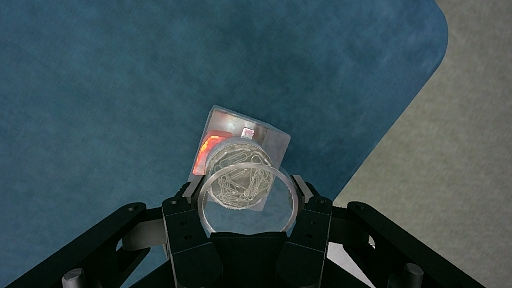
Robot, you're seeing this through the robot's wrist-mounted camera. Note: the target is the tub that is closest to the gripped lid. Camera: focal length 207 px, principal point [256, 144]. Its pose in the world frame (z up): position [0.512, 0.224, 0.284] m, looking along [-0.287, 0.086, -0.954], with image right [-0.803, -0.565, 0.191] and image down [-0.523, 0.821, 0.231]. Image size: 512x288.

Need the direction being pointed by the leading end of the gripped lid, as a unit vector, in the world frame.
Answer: [-0.06, -0.18, -0.98]
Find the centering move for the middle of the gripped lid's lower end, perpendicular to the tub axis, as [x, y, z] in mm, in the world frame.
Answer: [-1.4, 2.5, 0.0]
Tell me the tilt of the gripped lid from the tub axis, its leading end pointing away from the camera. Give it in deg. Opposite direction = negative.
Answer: -4
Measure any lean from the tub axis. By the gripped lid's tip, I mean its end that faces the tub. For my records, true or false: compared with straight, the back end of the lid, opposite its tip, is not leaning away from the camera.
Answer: False
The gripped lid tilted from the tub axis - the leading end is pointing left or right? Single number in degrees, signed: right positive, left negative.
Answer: 10
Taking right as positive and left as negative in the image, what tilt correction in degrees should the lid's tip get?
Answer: -10°
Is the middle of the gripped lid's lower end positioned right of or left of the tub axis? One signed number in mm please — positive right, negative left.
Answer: 1.0
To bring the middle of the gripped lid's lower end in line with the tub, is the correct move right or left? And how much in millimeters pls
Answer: Left, 1.0 mm
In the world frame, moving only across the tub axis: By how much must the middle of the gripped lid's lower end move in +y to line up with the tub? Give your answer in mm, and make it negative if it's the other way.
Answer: 2.5
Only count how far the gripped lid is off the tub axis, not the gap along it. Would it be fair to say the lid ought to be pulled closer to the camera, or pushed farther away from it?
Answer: pushed
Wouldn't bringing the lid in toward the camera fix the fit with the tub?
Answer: No
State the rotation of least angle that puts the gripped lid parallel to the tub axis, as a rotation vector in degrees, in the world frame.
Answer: [11, -4, 0]
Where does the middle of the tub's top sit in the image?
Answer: [241, 179]
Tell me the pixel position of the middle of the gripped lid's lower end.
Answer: [248, 197]
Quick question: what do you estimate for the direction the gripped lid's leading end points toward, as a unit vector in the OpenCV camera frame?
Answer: [-0.03, -0.35, 0.94]
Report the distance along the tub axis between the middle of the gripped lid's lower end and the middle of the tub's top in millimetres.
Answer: 35.7 mm
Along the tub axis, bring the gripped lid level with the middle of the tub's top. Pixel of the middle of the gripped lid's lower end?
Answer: [241, 176]
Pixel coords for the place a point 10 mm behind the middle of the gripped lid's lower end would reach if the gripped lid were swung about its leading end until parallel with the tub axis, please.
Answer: [251, 204]
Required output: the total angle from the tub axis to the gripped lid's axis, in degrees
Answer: 11°
